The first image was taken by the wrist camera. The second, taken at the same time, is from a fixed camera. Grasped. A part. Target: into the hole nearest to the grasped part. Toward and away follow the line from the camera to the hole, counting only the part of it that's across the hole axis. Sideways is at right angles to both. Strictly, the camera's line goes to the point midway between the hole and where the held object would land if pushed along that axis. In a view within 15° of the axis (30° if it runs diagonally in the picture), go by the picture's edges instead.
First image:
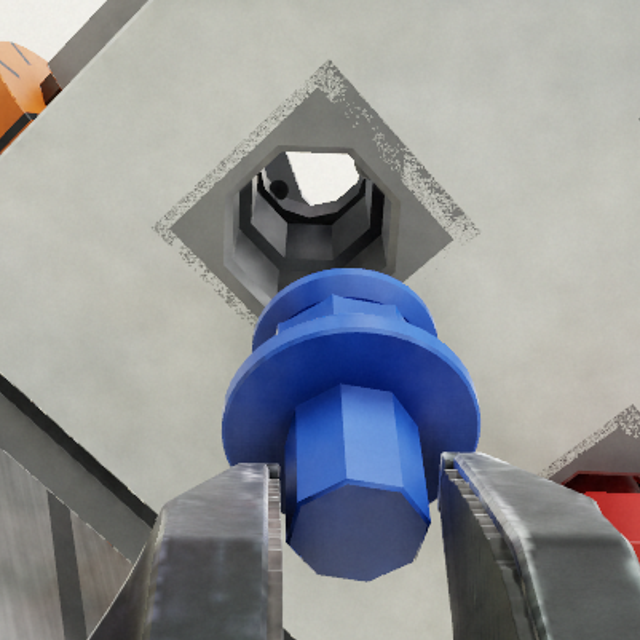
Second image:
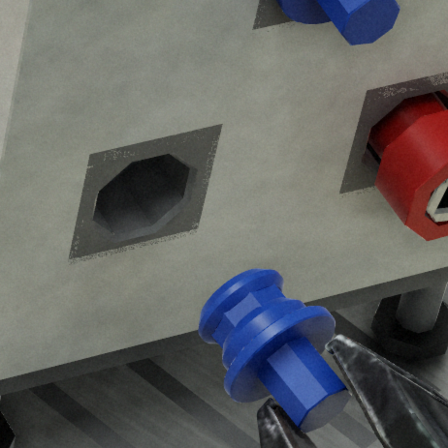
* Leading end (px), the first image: [343, 335]
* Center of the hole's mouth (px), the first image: [312, 233]
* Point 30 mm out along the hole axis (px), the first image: [310, 324]
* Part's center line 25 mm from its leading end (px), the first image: [356, 509]
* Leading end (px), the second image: [232, 296]
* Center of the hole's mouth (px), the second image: [143, 196]
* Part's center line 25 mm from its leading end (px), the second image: [315, 398]
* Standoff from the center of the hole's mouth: 28.9 mm
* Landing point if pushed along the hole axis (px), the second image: [161, 187]
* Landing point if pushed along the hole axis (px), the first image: [339, 246]
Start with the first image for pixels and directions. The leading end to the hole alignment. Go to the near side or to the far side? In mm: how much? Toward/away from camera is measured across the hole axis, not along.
Near side, 1.7 mm
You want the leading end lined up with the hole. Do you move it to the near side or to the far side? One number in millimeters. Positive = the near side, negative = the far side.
+1.7
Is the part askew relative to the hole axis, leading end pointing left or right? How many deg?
Left, 1°
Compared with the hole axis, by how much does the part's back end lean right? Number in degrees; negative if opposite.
+1
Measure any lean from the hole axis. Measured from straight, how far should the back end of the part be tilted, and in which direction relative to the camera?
13°, toward the camera
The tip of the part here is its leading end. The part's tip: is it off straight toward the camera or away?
Toward, by 13°.
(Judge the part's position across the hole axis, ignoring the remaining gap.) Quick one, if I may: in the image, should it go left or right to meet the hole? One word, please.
left
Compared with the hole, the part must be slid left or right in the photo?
Left
